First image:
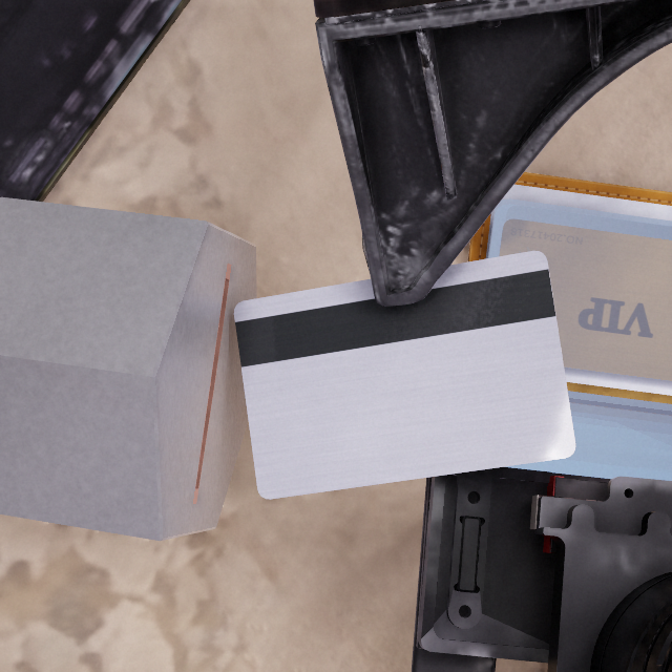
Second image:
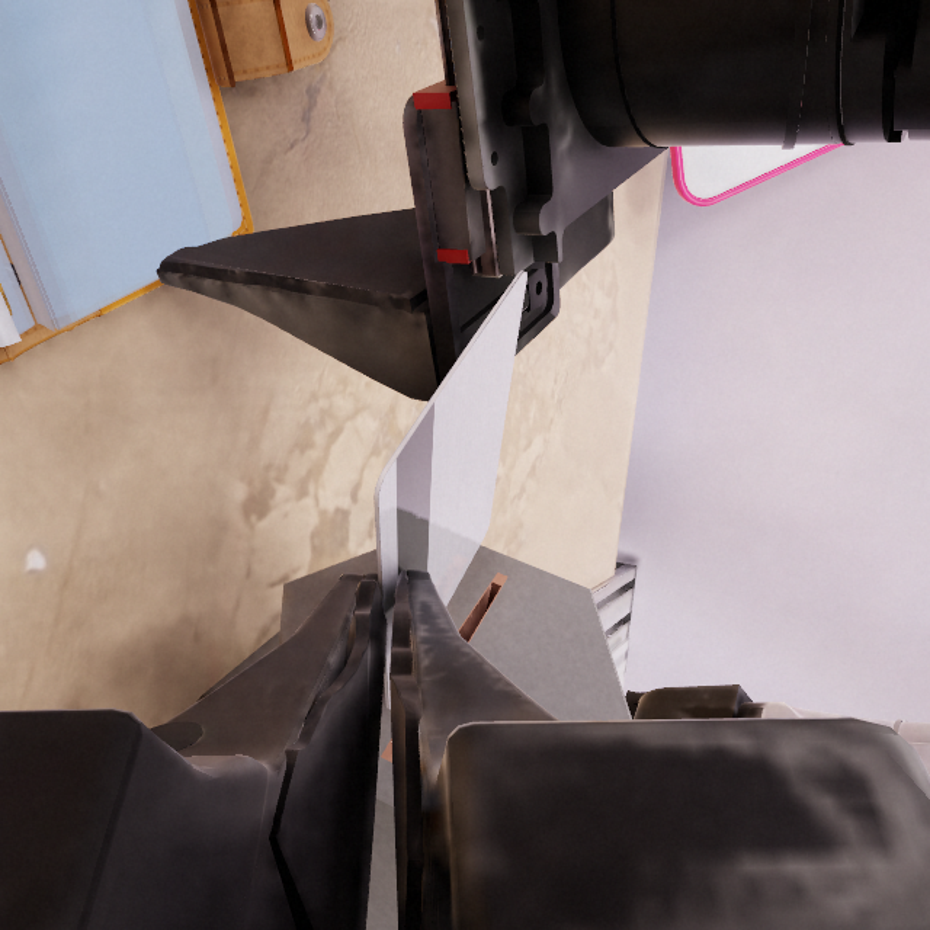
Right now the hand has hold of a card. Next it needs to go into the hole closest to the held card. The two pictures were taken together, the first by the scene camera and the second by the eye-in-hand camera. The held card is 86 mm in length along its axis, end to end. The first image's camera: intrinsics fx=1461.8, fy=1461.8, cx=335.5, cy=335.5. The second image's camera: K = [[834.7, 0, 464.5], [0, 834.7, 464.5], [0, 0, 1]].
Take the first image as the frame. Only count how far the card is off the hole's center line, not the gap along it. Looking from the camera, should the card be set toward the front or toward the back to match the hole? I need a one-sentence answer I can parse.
It should be set toward the front.
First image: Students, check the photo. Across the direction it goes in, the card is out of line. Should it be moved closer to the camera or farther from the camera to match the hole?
Closer
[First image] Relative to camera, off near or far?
Far
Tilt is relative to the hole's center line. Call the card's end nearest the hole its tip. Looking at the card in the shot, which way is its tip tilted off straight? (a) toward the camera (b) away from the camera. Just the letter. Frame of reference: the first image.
b
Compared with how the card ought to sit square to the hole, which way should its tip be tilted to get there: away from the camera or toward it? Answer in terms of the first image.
Toward it
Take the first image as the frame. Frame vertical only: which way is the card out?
Toward the bottom
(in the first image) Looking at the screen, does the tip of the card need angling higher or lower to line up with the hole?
Higher
